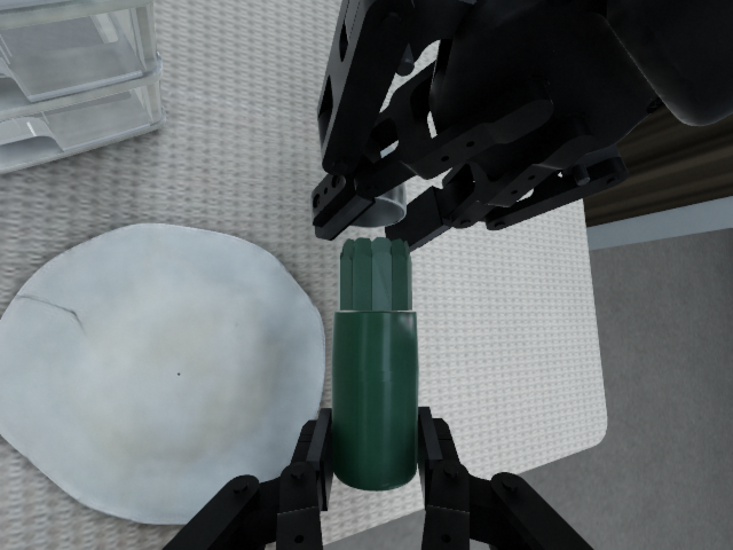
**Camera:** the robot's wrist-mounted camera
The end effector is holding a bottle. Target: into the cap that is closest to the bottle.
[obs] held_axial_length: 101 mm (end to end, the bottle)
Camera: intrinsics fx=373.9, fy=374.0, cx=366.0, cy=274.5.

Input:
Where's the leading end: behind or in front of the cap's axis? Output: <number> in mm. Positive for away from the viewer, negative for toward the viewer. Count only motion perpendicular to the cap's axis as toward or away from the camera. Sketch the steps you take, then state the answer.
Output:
Leading end at x=374, y=242, cap at x=367, y=214
Gap along the axis ≈ 19.4 mm
Pushed straight in, it lands at x=375, y=202
Its miss has a component of 11.4 px toward the viewer
Scale that way ≈ 0.86 px/mm
Offset = 11.4 / 0.86 = 13.3 mm
So: -13.3
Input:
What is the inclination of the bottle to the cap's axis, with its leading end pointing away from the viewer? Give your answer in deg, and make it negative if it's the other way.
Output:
-10
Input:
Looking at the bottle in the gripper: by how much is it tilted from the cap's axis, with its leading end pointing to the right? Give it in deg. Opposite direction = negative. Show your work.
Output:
Leading end at x=374, y=242
50 mm back along its center line: x=374, y=353
If it were straight, that would be at x=373, y=354
The difference has a component of 1.3 px to the right
At about 2.31 px/mm, that's 1.3 / 2.31 = 0.6 mm
Its rear end leans asin(0.6 / 50) = 1° that way, so its leading end points to the left
So: -1
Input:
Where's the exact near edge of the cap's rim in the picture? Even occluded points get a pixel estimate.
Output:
x=367, y=198
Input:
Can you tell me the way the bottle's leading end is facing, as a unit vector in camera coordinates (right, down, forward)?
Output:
[0.00, -1.00, 0.08]
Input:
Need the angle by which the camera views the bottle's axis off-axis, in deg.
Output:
80
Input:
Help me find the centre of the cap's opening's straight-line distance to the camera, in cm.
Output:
19.0 cm
